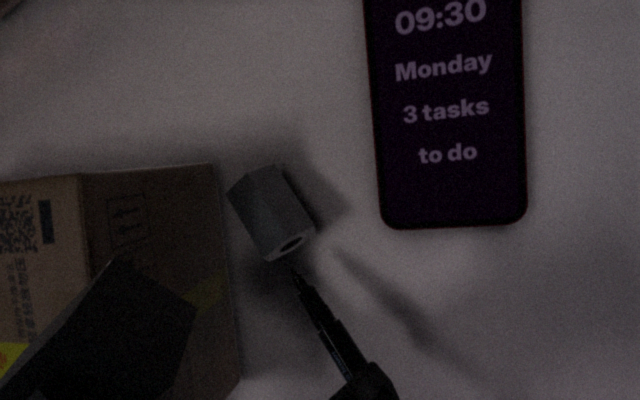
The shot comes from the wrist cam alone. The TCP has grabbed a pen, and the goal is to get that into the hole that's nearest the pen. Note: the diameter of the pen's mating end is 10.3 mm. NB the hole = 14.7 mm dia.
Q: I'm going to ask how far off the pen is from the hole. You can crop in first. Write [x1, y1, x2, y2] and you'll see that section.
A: [240, 230, 350, 340]
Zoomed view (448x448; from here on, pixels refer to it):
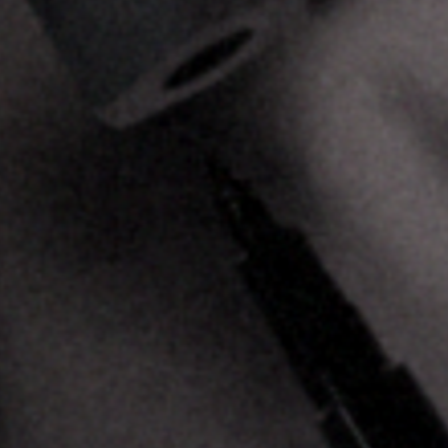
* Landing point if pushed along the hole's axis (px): (169, 92)
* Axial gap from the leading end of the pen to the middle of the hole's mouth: 10.0 mm
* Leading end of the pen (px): (207, 154)
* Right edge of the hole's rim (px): (255, 30)
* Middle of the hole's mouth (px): (208, 59)
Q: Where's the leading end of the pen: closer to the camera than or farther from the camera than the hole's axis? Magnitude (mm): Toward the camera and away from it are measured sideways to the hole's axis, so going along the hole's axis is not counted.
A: Can't tell exactly from this view: probably between 2.0 mm closer and 10.0 mm farther. I'd look again from closer, or from another side.
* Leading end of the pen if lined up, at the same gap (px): (247, 122)
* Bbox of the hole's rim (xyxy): [161, 28, 254, 90]
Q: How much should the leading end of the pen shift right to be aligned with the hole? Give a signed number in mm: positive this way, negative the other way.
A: 6.8
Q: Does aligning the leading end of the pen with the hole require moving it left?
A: No
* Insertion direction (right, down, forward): [-0.54, -0.80, 0.26]
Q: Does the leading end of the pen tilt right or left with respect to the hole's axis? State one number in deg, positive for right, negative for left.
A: -1.0
